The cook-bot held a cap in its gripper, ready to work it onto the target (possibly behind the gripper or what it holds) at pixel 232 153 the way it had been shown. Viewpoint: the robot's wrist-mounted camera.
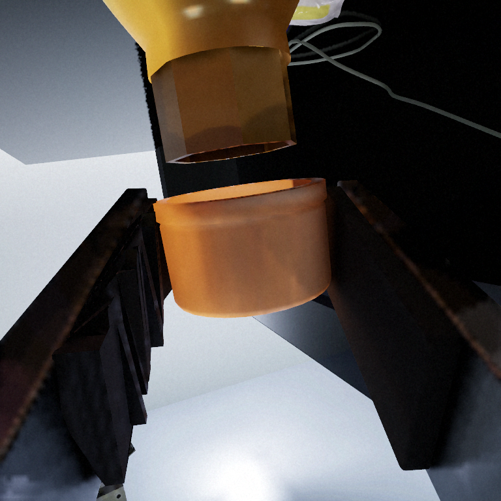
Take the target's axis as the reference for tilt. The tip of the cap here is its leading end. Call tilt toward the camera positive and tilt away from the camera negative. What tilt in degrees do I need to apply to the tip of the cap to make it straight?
-3.8°
